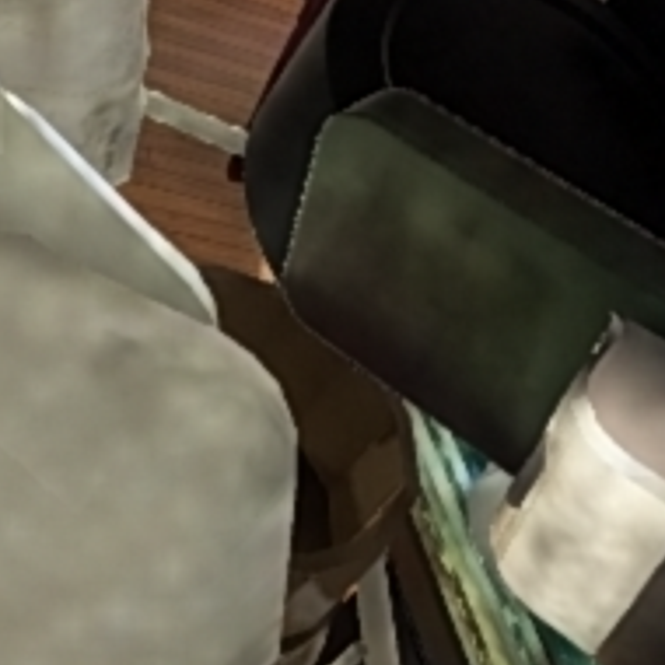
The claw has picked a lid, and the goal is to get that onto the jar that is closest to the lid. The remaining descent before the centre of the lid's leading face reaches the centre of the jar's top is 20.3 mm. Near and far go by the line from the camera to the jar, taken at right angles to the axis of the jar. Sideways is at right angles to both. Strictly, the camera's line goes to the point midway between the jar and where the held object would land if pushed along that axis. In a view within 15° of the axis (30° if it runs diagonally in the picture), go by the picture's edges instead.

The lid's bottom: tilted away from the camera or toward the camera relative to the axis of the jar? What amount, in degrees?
away, 11°
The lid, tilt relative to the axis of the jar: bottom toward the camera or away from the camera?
away
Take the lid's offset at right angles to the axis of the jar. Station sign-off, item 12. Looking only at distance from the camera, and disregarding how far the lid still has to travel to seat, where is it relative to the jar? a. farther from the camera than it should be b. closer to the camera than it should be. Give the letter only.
a
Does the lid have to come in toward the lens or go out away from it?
in
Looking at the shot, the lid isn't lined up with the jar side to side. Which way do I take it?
Left
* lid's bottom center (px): (439,226)
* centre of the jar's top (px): (258,403)
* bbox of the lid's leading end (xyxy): [243, 58, 618, 423]
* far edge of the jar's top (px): (329,313)
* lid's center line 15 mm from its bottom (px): (522,138)
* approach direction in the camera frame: [-0.44, 0.65, 0.62]
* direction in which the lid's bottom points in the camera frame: [-0.40, 0.51, 0.76]
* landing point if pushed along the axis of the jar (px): (344,350)
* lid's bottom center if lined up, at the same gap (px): (354,273)
